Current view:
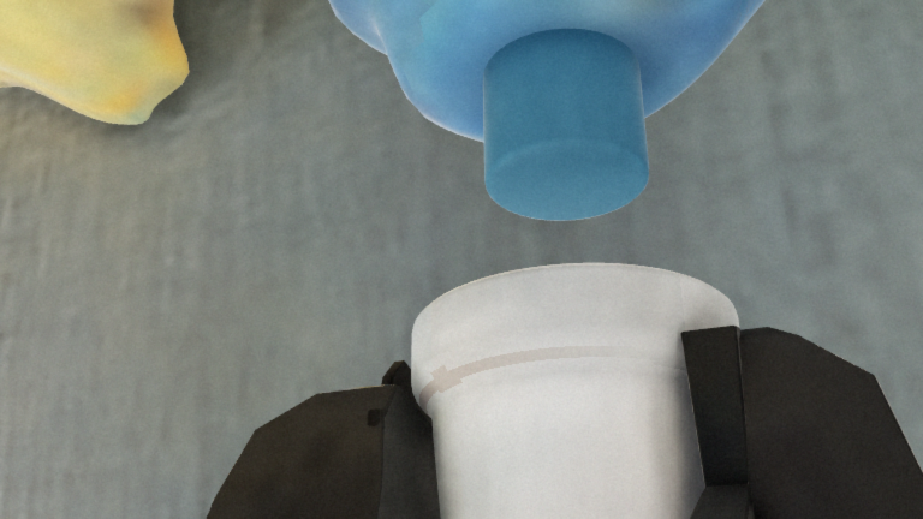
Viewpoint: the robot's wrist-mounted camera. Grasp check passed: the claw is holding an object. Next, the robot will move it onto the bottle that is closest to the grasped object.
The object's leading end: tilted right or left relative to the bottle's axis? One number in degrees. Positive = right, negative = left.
0
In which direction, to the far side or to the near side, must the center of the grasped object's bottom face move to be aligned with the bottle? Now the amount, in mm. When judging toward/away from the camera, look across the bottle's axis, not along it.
10.1 mm to the far side
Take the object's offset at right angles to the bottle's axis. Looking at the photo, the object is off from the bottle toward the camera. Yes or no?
Yes
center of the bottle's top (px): [566, 185]
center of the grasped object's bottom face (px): [572, 326]
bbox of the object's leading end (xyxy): [413, 259, 735, 377]
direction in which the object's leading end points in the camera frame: [-0.01, -0.91, 0.42]
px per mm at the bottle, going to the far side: 5.2
